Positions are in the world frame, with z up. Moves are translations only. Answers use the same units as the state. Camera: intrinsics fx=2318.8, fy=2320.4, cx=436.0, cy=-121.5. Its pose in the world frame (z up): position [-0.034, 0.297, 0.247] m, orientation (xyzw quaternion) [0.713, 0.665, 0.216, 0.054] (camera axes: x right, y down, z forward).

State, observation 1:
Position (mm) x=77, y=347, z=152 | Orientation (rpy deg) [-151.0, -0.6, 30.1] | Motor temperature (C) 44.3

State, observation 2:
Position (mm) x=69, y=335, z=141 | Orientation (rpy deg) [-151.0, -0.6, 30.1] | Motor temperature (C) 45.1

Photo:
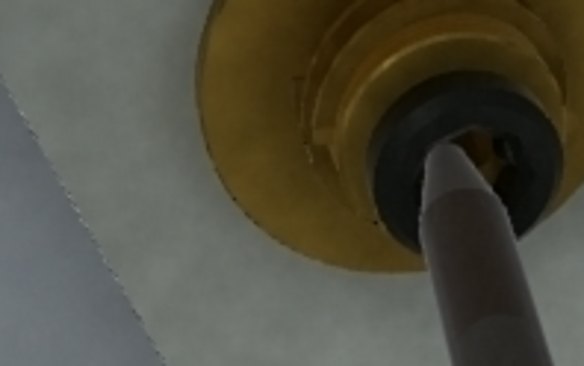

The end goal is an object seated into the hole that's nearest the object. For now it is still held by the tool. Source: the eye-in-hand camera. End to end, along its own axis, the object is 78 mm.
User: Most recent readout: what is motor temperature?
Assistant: 45.1 C
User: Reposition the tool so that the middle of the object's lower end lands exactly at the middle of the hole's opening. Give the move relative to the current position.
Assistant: x=4, y=3, z=-3
